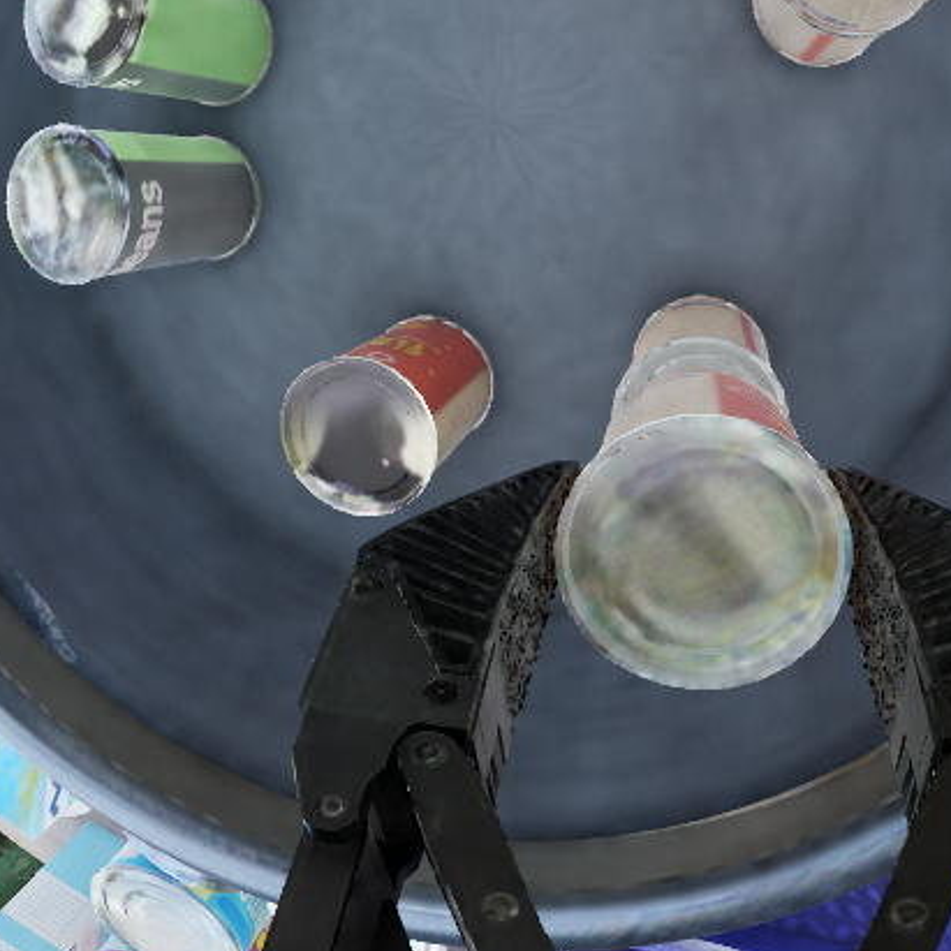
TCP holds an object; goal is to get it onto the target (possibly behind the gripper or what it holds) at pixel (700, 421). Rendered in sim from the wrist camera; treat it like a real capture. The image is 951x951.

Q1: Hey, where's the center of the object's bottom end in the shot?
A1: x=700, y=461
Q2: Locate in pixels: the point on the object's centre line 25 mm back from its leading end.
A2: x=701, y=482
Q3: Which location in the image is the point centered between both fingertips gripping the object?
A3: x=703, y=472
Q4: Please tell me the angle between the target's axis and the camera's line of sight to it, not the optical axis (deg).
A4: 15 degrees
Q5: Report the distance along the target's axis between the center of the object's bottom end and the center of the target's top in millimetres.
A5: Unclear from this far: probably 13 to 42 mm. A closer look would help.
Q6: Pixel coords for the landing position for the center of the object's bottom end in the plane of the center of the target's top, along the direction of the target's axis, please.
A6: x=701, y=429
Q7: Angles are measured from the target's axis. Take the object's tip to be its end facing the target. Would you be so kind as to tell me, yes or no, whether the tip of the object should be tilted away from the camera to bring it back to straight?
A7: No
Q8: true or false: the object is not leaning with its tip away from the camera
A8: false
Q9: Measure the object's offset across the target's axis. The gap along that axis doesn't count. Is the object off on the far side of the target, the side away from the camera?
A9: Yes
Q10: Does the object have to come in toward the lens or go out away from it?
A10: in
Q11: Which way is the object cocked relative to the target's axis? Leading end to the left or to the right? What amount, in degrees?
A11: 0 degrees
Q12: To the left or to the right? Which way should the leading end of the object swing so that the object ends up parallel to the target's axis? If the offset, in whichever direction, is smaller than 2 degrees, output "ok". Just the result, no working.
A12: ok
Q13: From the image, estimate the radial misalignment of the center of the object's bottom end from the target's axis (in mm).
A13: 2.5 mm
